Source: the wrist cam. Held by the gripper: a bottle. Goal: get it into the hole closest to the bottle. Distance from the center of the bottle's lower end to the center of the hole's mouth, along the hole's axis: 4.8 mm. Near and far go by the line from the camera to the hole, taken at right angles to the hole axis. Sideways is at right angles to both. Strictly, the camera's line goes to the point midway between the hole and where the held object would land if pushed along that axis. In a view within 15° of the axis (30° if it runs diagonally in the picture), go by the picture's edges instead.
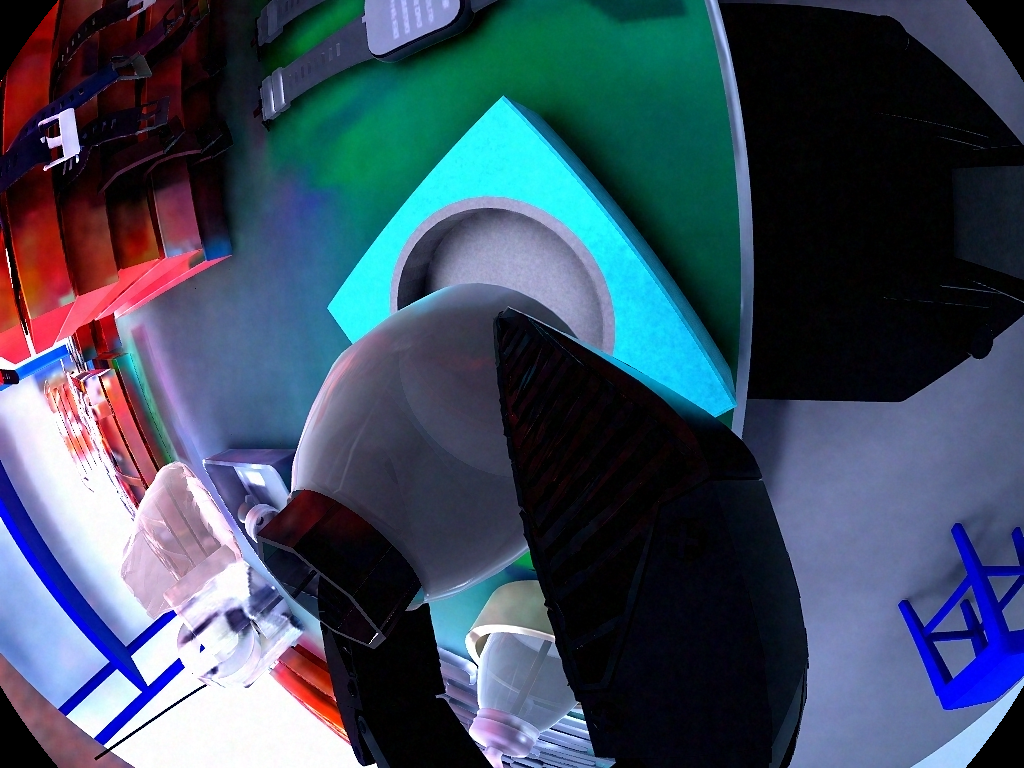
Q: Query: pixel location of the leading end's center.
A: (491, 389)
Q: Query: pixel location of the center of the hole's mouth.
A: (488, 324)
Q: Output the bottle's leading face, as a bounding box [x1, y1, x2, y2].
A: [400, 281, 600, 475]
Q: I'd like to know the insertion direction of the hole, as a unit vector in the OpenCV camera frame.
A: [0.40, -0.39, 0.83]
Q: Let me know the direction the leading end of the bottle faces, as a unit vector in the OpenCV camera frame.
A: [0.35, -0.45, 0.82]
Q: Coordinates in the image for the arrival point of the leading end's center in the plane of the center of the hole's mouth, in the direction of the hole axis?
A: (498, 383)
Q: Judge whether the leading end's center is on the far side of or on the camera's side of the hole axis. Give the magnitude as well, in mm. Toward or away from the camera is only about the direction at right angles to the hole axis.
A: 10.2 mm to the far side
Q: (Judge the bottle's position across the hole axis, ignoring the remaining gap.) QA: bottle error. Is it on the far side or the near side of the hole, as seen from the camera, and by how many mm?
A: Far side, 10.2 mm
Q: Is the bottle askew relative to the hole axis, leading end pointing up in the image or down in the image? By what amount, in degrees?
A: 4.0 degrees up
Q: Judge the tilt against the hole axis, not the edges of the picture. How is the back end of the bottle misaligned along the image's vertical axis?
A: Tilted down
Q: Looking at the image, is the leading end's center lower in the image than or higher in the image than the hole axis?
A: lower
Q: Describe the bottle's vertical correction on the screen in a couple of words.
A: Move it up
